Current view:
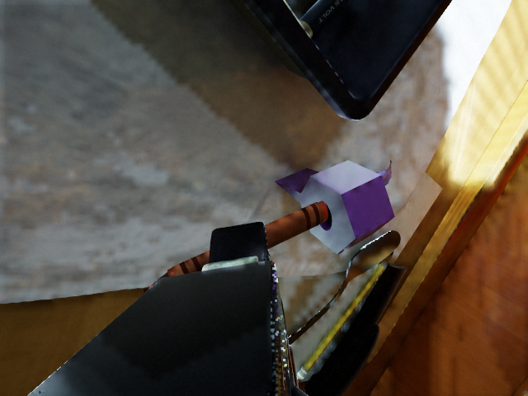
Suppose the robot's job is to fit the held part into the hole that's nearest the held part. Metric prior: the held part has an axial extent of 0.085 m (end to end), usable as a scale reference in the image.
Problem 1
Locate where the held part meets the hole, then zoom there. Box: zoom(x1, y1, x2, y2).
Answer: zoom(250, 130, 390, 270)
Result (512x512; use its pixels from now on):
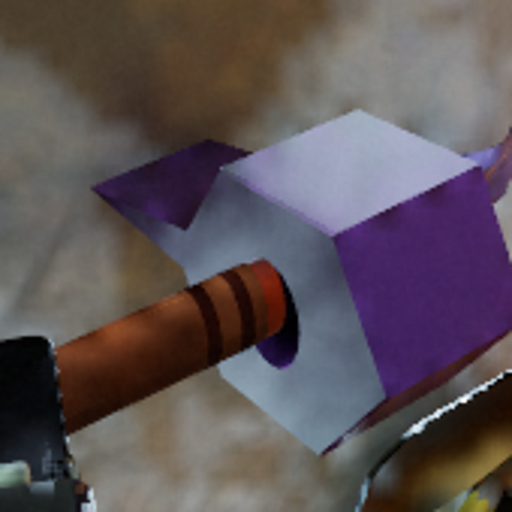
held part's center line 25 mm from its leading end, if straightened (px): [112, 373]
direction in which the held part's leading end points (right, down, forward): [0.89, -0.37, 0.28]
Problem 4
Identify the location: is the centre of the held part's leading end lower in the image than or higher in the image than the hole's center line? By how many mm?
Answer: higher, 2 mm
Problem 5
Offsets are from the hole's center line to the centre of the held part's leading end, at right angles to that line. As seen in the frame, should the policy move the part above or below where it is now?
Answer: Below
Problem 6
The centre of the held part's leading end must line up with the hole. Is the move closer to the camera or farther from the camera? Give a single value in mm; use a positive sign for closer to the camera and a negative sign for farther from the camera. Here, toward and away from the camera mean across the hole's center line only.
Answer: -12
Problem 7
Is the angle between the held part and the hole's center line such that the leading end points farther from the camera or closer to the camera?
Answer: closer
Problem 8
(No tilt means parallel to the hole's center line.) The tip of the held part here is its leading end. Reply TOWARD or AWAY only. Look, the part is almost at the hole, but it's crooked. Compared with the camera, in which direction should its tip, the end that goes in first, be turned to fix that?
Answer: AWAY
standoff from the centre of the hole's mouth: 6 mm
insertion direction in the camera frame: [0.85, -0.36, 0.39]
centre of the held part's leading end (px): [271, 294]
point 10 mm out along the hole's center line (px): [214, 343]
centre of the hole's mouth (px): [269, 315]
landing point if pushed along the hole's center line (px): [304, 277]
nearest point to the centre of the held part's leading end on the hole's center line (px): [238, 331]
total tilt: 7°
